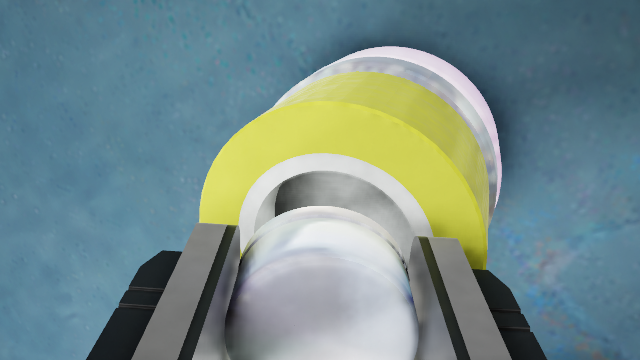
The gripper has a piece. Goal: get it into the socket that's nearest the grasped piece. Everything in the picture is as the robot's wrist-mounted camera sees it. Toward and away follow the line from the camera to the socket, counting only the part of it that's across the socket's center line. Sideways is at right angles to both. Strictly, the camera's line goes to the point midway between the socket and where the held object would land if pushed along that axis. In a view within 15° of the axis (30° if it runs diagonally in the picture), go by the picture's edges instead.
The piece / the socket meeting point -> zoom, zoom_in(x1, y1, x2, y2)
zoom_in(180, 90, 450, 360)
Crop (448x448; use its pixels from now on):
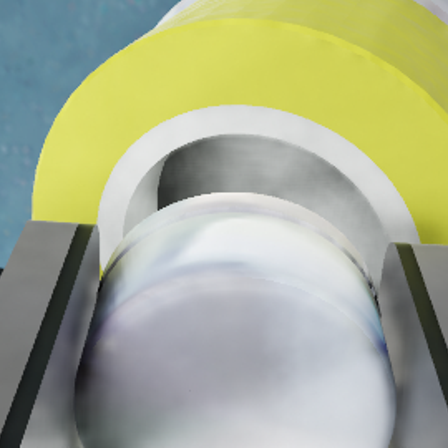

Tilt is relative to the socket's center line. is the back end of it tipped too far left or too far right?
right

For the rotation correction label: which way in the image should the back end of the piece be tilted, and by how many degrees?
Left, 13.6°

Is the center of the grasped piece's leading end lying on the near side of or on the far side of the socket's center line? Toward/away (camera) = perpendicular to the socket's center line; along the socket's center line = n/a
far side

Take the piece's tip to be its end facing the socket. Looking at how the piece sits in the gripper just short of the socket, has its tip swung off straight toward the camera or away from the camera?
Its tip has swung 6.9° away from the camera.
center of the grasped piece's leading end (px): (237, 309)
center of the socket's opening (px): (252, 261)
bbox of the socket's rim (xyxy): [123, 133, 393, 378]
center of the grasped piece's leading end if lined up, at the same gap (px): (239, 286)
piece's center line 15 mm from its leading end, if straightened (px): (193, 388)
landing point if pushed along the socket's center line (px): (250, 284)
